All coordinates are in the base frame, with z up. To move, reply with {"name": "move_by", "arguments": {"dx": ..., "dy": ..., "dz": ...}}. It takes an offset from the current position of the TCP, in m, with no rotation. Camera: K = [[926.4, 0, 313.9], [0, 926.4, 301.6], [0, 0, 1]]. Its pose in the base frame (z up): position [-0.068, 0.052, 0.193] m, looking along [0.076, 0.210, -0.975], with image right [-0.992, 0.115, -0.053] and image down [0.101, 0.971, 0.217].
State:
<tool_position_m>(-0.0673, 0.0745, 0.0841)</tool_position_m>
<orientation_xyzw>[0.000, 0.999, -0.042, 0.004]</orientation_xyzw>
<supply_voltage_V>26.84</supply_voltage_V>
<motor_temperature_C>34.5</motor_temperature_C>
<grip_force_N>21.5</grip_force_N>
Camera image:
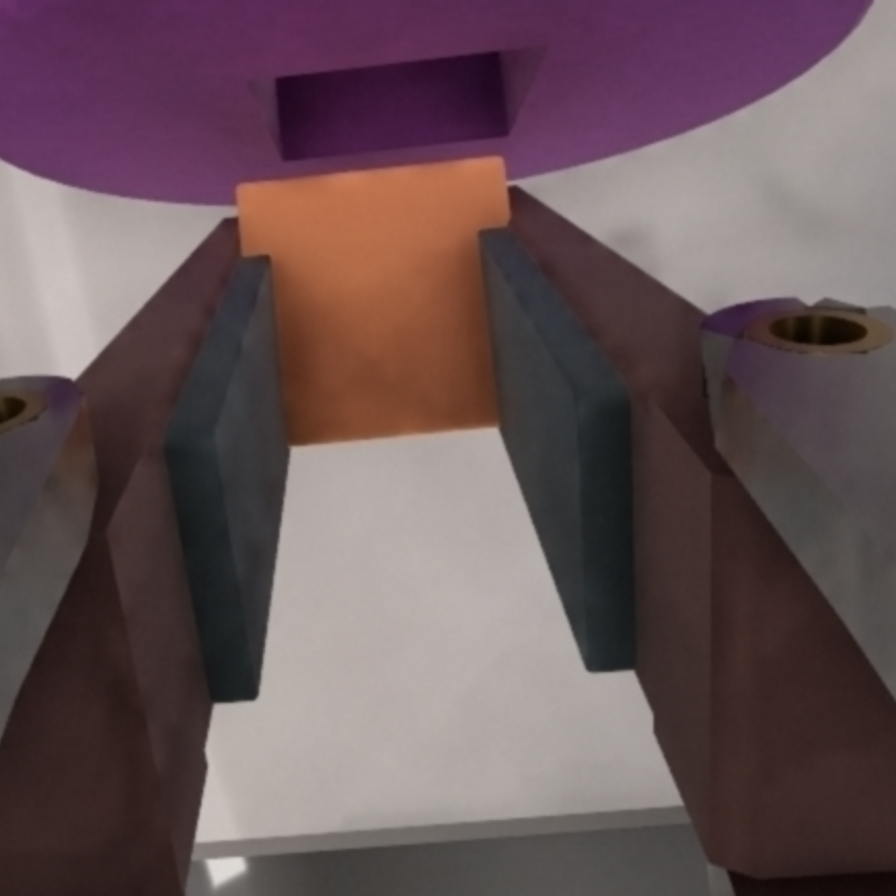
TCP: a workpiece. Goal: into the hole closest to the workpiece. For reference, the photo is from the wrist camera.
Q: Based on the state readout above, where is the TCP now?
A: (-0.0673, 0.0745, 0.0841)
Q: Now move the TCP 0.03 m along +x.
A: {"name": "move_by", "arguments": {"dx": 0.0300, "dy": 0.0000, "dz": 0.0000}}
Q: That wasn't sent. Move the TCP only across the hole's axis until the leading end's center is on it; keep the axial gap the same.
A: {"name": "move_by", "arguments": {"dx": -0.0041, "dy": -0.0013, "dz": 0.0039}}
